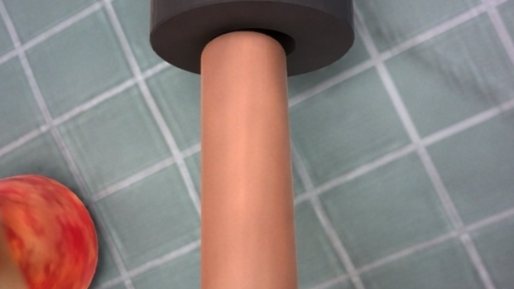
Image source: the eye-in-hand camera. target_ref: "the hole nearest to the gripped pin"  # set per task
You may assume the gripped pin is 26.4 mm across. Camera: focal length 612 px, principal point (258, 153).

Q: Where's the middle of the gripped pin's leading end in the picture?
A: (243, 49)
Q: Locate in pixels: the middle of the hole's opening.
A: (252, 46)
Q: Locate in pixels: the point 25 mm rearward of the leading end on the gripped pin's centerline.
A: (245, 122)
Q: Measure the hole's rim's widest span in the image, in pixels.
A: 88
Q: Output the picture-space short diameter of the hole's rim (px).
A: 34
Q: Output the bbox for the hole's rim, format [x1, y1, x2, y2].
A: [208, 28, 296, 62]
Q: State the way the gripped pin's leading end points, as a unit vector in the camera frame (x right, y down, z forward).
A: [-0.03, -0.93, 0.36]
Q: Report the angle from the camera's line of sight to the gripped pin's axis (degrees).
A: 59.2
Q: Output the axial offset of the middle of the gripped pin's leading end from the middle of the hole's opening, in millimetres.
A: 2.8
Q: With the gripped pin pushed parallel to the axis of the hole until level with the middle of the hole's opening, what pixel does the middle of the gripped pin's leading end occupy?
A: (243, 41)
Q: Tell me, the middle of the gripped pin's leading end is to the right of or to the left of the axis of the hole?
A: Left
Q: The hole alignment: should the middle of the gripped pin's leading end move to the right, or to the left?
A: Right
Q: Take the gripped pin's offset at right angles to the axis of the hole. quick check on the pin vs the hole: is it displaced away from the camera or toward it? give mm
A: toward the camera, 4.5 mm
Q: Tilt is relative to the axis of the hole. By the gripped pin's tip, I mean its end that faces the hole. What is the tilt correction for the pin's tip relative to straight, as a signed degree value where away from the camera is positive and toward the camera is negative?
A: -8.5°
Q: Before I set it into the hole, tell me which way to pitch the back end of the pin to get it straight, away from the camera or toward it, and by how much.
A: Away from the camera by 8.5°
